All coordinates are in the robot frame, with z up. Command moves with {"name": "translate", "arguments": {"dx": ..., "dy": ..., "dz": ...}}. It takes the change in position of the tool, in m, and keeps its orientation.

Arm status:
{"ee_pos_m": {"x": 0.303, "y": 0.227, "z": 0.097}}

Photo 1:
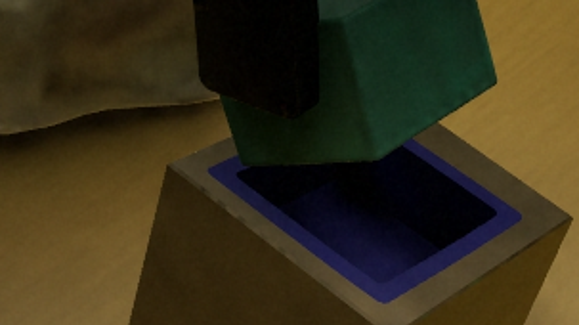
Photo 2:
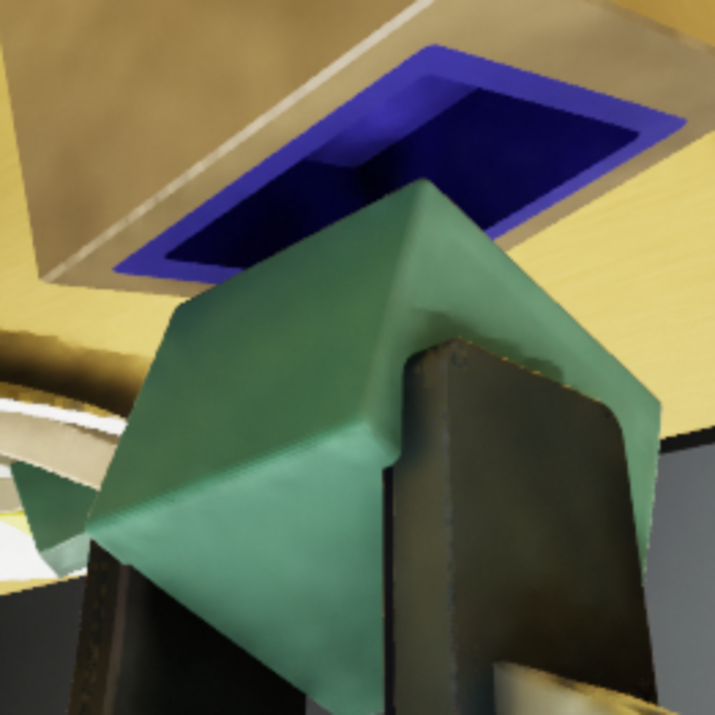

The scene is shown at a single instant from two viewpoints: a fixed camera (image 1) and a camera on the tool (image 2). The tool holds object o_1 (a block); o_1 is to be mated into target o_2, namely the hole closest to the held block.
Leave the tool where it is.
{"name": "translate", "arguments": {"dx": 0.000, "dy": 0.000, "dz": 0.000}}
